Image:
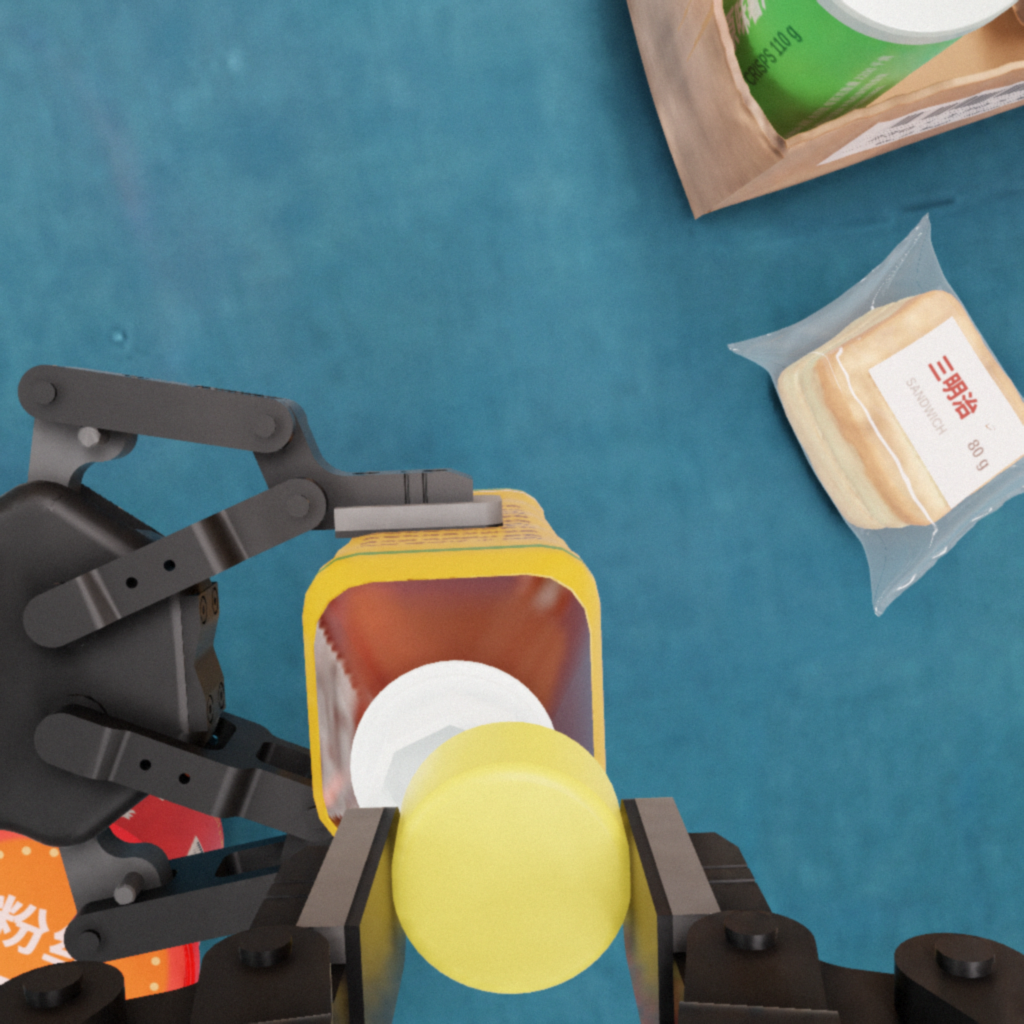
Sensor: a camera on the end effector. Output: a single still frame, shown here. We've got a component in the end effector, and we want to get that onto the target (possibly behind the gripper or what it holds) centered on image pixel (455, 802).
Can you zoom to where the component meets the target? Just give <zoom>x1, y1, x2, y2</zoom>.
<zoom>280, 504, 800, 1024</zoom>
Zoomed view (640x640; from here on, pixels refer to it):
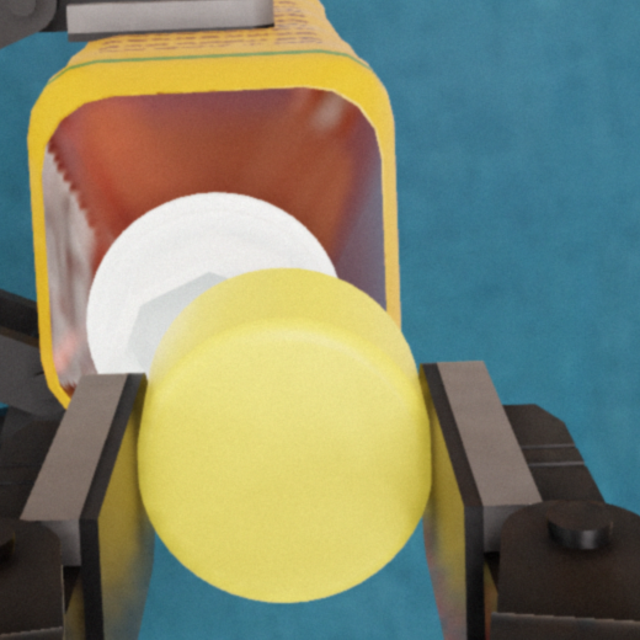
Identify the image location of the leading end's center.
[283, 399]
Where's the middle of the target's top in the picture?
[215, 367]
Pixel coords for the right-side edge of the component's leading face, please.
[419, 393]
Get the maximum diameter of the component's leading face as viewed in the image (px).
273
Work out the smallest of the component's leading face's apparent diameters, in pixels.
260
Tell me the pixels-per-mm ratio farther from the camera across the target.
8.4
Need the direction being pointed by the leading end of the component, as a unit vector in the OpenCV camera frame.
[-0.02, -0.13, 0.99]
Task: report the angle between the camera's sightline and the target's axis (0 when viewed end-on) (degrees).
20
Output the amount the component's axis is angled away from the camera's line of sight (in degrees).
23
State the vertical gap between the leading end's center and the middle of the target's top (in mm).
3.4
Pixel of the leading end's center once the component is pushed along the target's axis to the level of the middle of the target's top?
[281, 388]
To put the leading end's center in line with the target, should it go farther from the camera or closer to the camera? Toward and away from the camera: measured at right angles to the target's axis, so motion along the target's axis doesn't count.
closer
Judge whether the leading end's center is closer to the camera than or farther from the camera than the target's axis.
farther
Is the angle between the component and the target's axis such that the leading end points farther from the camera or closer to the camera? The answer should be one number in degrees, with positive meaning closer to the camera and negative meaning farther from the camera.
2
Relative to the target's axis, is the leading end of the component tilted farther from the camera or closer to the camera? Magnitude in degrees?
2° closer
